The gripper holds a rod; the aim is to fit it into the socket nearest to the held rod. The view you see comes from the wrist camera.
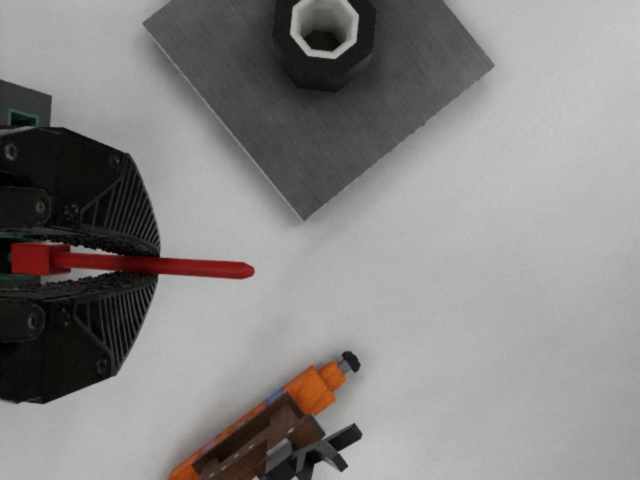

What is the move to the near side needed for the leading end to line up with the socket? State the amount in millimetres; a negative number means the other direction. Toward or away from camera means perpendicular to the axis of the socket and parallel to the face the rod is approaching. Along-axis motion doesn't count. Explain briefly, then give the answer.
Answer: Leading end at (11, 256), socket at (15, 257)
Gap along the axis ≈ 4.6 mm
Pushed straight in, it lands at (4, 256)
Its miss has a component of 10.8 px to the near side
Scale that way ≈ 2.31 px/mm
Offset = 10.8 / 2.31 = 4.7 mm
Final answer: -4.7
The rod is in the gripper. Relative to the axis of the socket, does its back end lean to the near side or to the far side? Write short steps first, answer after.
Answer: If it were straight, the rod would be seen about 33° from end-on
It's seen about 38° from end-on
Its back end leans 38 - 33 = 5° to the far side, so its leading end points to the near side
Final answer: Far side
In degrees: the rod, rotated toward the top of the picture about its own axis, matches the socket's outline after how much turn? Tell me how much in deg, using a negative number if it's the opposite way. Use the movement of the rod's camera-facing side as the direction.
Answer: 5
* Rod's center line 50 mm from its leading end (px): (105, 262)
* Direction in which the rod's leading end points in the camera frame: [-0.93, -0.03, 0.38]
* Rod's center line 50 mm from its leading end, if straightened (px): (95, 262)
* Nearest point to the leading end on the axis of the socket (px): (21, 257)
